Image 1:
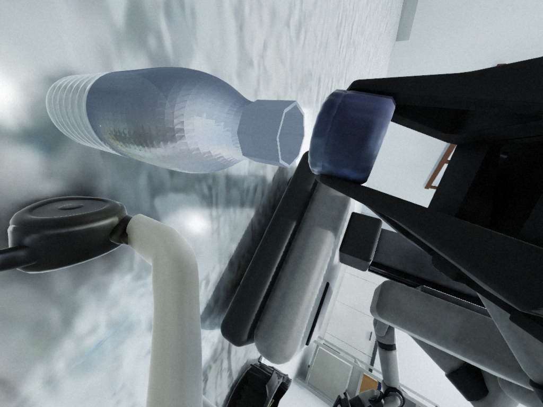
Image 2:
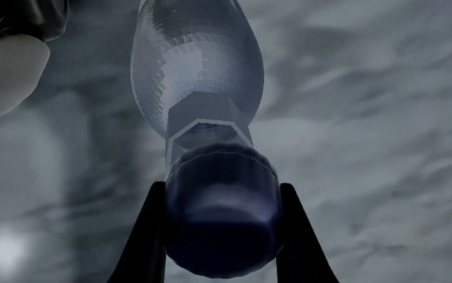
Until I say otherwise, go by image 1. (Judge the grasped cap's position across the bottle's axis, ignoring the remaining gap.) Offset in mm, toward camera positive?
-2 mm

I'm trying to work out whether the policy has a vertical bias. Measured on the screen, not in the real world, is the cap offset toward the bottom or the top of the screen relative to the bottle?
Top

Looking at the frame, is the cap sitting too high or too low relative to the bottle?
Too high

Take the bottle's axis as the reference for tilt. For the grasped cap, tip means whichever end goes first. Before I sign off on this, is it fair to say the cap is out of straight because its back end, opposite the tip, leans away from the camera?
Yes

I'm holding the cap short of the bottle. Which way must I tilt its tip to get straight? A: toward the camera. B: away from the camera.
B

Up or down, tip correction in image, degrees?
Down 6°

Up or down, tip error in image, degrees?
Up 6°

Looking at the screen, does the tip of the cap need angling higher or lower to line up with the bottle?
Lower
